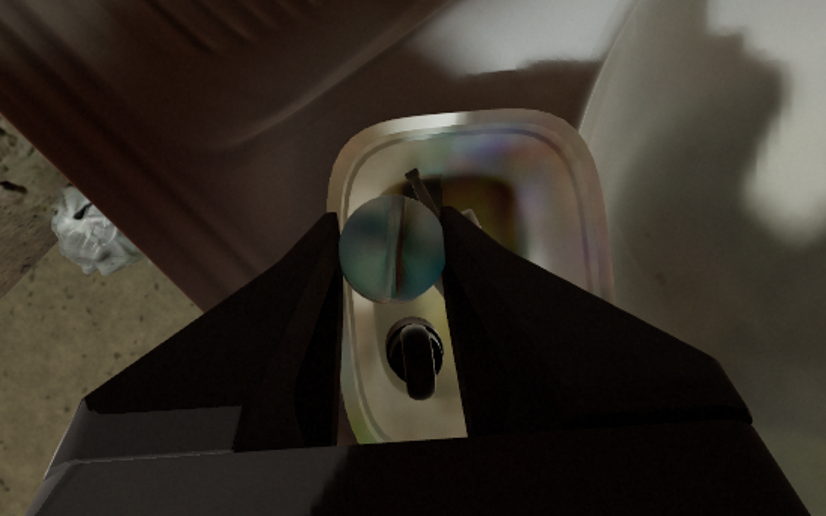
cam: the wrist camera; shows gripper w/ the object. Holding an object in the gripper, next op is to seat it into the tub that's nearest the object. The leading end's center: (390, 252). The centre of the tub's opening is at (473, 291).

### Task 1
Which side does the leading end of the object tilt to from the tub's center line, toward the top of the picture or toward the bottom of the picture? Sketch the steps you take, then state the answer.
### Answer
Leading end at (390, 252)
10 mm back along its center line: (393, 248)
If it were straight, that would be at (390, 251)
The difference has a component of 3.0 px toward the top of the picture
At about 4.15 px/mm, that's 3.0 / 4.15 = 0.7 mm
Its tail end leans asin(0.7 / 10) = 4° that way, so its leading end points toward the bottom of the picture
=> Down

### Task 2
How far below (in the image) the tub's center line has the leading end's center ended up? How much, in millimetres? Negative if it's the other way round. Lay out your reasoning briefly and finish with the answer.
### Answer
Leading end at (390, 252), tub at (473, 291)
Gap along the axis ≈ 28.0 mm
Pushed straight in, it lands at (389, 255)
Its miss has a component of 35.2 px toward the top of the picture
Scale that way ≈ 3.14 px/mm
Offset = 35.2 / 3.14 = 11.2 mm
=> -11.2

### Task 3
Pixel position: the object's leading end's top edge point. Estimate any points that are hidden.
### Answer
(390, 201)

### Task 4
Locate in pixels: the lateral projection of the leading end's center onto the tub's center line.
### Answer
(492, 295)

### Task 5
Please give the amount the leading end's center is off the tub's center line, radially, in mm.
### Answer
29.1

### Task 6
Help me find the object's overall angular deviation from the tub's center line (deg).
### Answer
6
